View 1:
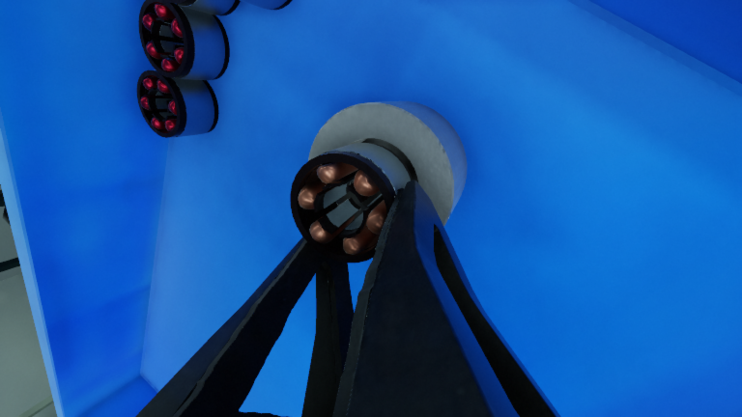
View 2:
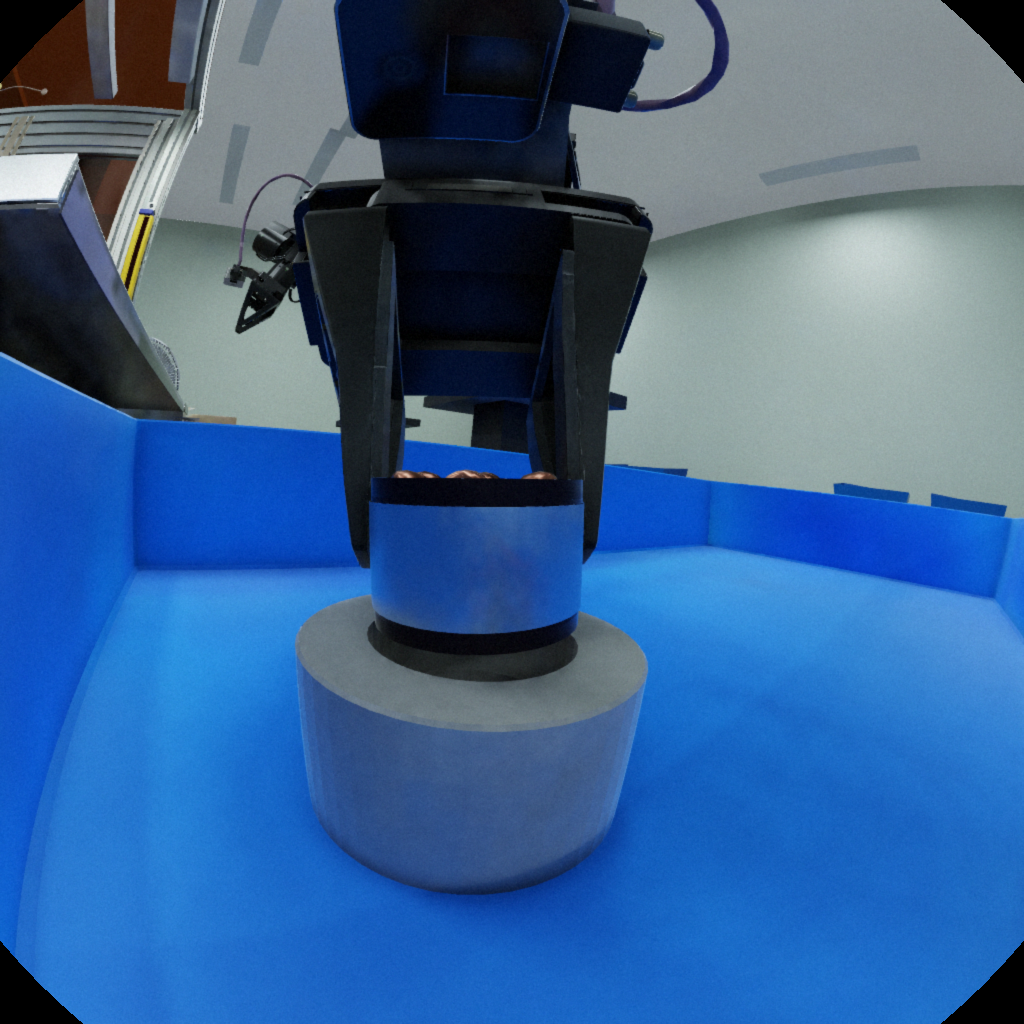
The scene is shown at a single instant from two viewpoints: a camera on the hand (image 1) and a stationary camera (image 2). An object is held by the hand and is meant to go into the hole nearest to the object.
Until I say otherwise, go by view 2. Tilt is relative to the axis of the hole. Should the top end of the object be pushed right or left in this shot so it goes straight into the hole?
Right.

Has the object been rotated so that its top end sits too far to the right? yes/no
no

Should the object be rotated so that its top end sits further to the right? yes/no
yes
